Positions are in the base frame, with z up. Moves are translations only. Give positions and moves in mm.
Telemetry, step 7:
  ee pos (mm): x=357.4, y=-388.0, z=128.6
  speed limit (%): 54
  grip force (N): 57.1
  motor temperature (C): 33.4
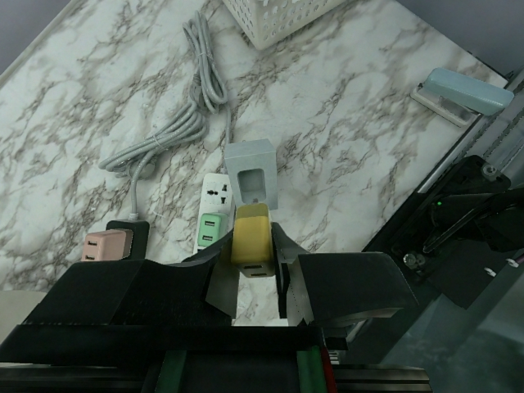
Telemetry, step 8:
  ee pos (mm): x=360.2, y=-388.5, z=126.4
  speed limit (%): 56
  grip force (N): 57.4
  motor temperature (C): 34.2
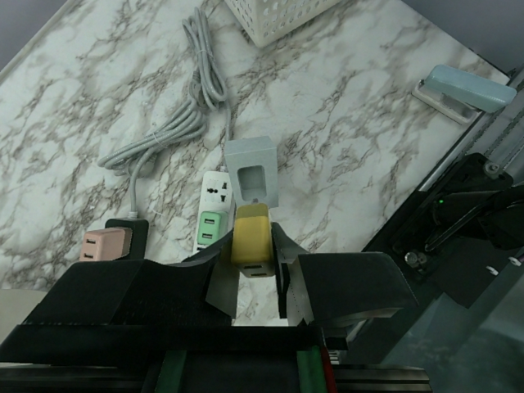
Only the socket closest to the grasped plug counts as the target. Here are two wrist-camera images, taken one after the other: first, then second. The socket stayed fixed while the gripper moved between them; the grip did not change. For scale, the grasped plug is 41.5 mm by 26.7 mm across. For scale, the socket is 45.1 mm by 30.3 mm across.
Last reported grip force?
57.4 N
